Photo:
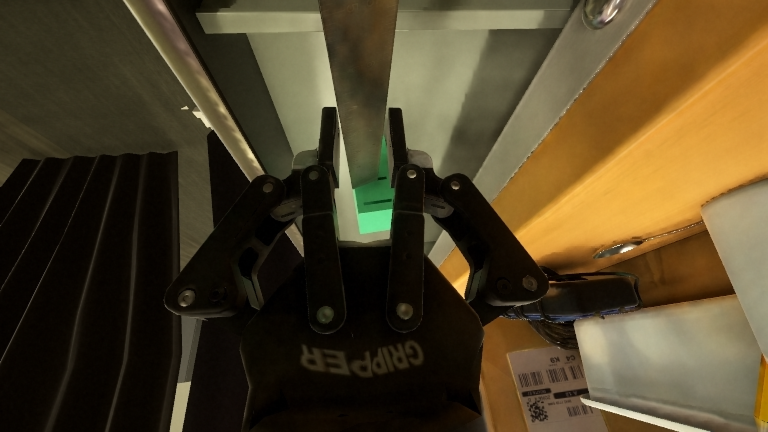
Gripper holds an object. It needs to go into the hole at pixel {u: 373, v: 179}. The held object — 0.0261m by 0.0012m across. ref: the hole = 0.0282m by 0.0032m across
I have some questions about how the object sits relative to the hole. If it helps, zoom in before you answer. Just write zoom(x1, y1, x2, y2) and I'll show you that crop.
zoom(290, 90, 460, 260)
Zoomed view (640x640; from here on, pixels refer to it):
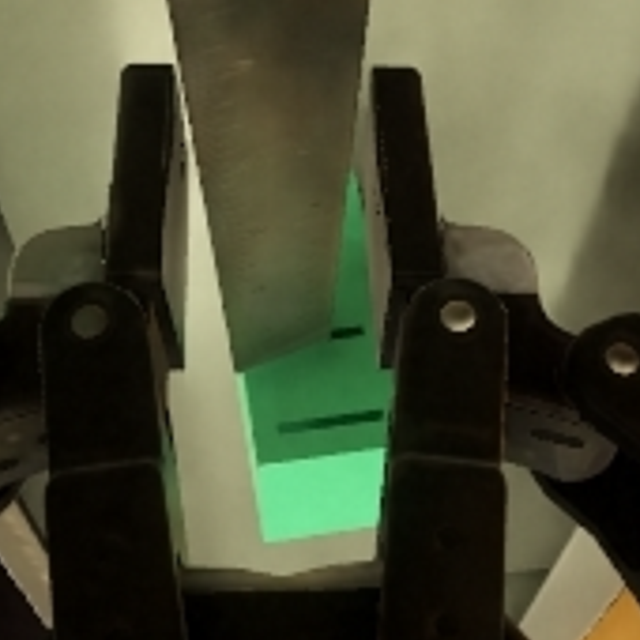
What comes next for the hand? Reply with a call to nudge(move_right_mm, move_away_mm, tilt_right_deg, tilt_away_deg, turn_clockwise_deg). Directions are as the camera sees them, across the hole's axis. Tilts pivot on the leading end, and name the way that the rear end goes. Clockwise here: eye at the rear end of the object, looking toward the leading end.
nudge(8.0, 13.2, 0, 16, 13)
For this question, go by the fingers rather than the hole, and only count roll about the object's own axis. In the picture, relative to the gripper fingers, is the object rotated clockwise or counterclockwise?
It's rotated counterclockwise.
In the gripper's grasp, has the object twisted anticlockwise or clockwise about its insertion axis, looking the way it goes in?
Anticlockwise
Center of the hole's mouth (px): [313, 337]
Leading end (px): [282, 354]
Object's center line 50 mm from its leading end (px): [280, 278]
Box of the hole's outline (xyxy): [260, 325, 365, 348]
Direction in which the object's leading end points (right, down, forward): [-0.06, 0.20, 0.98]
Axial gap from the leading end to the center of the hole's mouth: 11.1 mm
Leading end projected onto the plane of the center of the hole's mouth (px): [283, 378]
